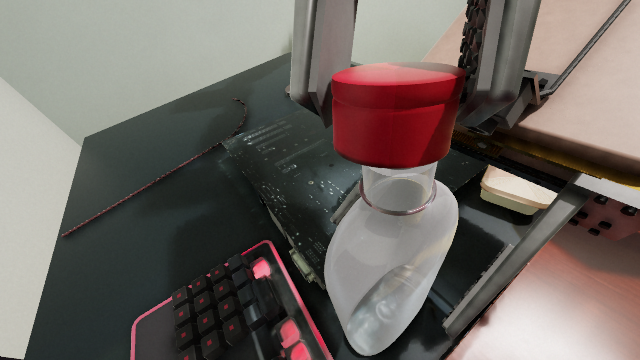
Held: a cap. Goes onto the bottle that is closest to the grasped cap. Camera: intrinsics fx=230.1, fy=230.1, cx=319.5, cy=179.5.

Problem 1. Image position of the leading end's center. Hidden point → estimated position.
(387, 140)
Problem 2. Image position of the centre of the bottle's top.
(398, 150)
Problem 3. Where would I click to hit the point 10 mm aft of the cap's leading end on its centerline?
(390, 104)
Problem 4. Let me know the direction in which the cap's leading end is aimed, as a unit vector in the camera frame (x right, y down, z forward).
[0.08, 0.84, 0.54]
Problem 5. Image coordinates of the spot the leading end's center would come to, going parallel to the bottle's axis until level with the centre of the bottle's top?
(386, 172)
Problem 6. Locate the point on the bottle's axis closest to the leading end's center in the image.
(400, 119)
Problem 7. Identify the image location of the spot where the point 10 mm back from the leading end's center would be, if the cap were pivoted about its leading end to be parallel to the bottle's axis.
(388, 107)
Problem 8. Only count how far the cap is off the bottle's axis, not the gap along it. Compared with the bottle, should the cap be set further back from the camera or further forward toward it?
Further back
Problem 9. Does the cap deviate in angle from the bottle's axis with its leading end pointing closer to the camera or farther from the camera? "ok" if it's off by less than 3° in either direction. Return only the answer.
closer
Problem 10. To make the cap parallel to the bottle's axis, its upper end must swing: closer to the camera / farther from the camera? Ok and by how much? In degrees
13° closer
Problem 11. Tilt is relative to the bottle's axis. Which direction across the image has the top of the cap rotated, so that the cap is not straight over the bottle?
Right
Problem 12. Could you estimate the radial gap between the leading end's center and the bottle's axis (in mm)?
11.3
